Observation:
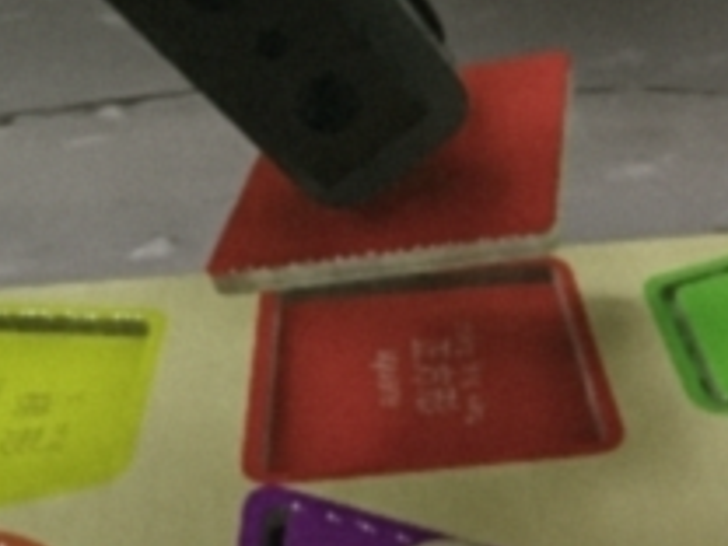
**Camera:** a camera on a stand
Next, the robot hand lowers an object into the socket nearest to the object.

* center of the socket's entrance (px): (426, 354)
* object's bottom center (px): (407, 176)
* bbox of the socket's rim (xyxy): [257, 261, 611, 474]
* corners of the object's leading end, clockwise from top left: (293, 115), (574, 71), (560, 257), (212, 299)
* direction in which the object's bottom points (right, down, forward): [0.21, 0.70, 0.69]
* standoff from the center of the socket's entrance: 26 mm
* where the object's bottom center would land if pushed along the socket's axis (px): (421, 344)
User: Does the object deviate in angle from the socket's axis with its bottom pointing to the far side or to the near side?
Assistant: far side
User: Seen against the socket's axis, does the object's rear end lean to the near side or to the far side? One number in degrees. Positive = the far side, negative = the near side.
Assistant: -4
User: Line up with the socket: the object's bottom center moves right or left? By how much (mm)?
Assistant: right, 1 mm
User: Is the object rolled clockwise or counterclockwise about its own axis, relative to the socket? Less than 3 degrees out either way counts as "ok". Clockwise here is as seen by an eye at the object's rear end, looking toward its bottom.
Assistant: clockwise
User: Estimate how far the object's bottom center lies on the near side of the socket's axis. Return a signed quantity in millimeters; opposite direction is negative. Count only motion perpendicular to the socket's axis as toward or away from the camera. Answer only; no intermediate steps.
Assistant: -2
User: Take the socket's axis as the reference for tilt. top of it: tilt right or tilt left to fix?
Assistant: right
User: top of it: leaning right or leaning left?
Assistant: left
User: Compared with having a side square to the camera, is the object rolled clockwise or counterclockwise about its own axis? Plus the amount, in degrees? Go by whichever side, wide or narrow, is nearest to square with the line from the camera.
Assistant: clockwise, 19 degrees
